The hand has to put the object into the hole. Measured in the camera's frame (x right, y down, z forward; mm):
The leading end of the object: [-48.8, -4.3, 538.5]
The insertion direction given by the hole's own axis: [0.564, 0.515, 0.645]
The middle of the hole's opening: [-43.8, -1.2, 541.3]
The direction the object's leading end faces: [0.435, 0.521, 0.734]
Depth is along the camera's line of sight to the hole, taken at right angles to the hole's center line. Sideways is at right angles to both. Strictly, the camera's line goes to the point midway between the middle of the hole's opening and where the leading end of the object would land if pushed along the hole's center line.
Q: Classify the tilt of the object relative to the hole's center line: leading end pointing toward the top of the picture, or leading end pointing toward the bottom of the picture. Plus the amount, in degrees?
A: 5° down

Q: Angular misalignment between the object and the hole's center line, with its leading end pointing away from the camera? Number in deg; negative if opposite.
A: 8

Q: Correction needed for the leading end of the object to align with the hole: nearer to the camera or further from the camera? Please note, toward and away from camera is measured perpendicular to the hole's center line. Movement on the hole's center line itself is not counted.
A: nearer

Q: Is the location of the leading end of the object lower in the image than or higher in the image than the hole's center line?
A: lower
